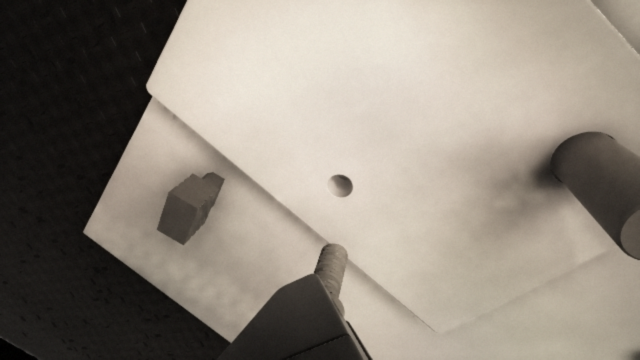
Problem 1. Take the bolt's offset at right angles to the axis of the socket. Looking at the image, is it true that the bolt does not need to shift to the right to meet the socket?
Yes

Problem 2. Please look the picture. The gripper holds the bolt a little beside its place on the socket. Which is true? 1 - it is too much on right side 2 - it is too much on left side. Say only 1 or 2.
1

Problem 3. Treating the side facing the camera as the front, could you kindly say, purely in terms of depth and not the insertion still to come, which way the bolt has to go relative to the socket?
Toward the front
